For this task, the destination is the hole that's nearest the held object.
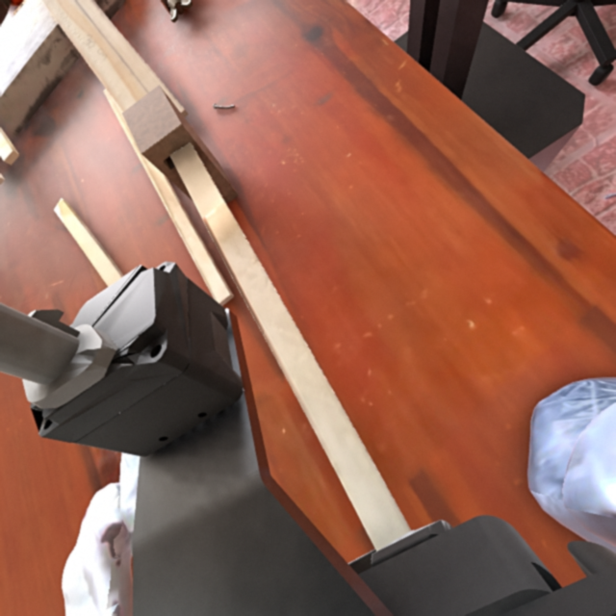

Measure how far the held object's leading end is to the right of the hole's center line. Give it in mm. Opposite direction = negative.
+4.9
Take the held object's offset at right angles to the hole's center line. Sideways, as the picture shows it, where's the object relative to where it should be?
Too far right
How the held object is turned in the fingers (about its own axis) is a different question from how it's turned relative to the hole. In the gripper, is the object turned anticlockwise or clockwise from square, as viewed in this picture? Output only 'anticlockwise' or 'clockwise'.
clockwise
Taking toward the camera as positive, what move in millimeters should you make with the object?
-3.4 mm
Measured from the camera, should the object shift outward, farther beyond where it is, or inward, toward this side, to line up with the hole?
Outward
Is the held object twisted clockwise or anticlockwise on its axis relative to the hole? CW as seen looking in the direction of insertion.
clockwise
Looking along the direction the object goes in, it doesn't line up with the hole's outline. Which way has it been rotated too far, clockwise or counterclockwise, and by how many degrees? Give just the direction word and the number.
clockwise 6.1
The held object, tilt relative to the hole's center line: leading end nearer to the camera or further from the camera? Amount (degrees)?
nearer, 0.8°
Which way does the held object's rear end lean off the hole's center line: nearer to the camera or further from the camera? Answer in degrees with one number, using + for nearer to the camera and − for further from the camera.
-0.8
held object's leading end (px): (182, 151)
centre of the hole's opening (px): (177, 158)
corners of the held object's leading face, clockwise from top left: (168, 154), (190, 141), (195, 149), (174, 161)
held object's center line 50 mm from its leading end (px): (211, 204)
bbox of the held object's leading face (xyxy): [168, 141, 195, 161]
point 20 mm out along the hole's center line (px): (187, 177)
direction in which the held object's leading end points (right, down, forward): [-0.49, -0.82, 0.30]
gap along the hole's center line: 0.8 mm
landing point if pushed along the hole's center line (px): (181, 151)
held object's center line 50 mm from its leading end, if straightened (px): (210, 204)
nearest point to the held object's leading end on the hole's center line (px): (177, 158)
